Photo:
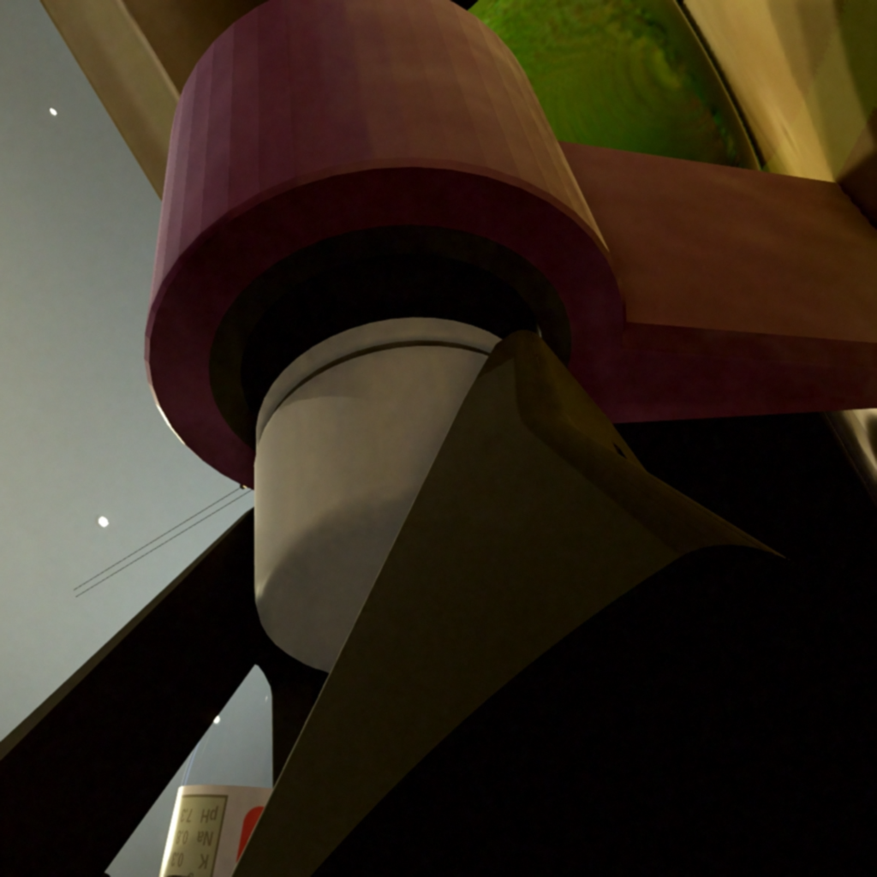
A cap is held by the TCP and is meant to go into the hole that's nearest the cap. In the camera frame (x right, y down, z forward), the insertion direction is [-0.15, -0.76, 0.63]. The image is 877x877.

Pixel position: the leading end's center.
[402, 430]

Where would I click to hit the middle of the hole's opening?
[395, 377]

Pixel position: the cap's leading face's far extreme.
[416, 515]

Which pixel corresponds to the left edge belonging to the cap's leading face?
[260, 454]

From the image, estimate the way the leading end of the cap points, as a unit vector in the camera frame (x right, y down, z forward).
[-0.16, -0.72, 0.67]

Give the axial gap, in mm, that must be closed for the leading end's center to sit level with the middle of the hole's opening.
3.5 mm

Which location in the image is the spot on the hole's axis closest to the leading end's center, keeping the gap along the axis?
[399, 402]

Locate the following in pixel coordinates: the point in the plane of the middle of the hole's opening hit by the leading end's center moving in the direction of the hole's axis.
[398, 405]

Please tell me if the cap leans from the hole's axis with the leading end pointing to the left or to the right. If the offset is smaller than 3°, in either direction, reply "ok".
ok

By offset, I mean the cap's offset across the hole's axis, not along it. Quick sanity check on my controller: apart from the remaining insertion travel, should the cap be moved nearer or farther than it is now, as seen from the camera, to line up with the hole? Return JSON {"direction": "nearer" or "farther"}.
{"direction": "nearer"}

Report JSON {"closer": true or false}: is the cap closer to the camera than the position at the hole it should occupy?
{"closer": false}

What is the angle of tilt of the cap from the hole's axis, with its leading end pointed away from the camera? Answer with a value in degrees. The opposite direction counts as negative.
3

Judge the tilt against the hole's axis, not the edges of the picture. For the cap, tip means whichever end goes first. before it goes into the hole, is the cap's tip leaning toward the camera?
no

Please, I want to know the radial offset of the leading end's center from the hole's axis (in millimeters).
4.5 mm
